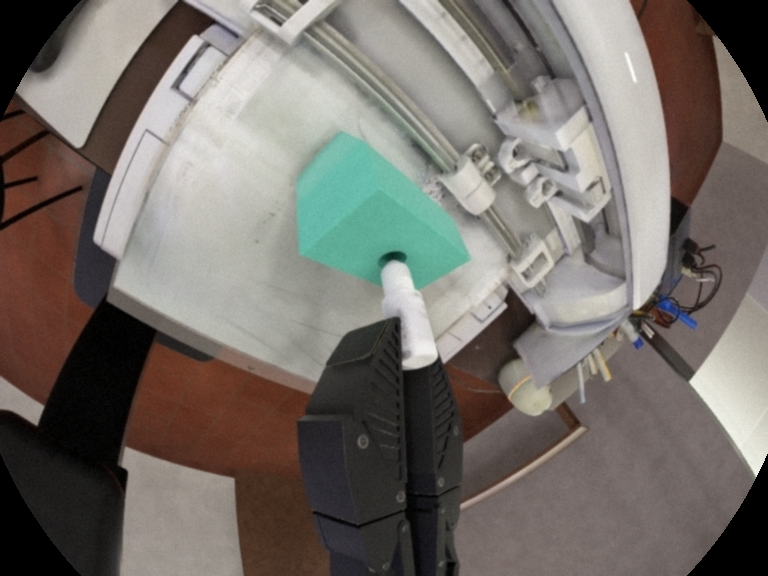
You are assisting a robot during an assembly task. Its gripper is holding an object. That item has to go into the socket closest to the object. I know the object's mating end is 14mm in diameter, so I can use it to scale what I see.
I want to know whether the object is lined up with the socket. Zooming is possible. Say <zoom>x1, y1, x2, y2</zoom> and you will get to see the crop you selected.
<zoom>330, 220, 470, 360</zoom>
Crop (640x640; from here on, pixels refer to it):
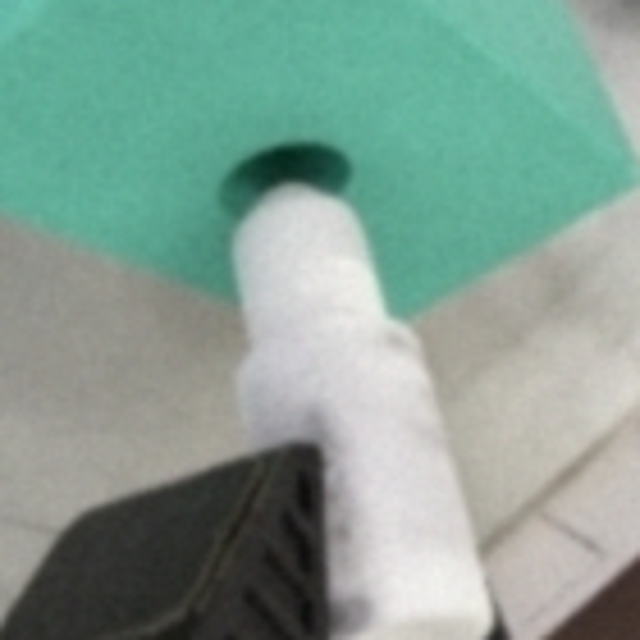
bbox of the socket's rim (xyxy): [217, 143, 351, 224]
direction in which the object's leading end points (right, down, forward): [-0.17, -0.81, 0.55]
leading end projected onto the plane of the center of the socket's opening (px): [282, 186]
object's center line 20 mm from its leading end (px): [324, 354]
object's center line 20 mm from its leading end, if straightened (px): [333, 361]
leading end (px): [287, 201]
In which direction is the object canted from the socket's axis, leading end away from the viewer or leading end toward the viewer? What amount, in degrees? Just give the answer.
6° away
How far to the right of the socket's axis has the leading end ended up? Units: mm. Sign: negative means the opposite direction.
-0.3
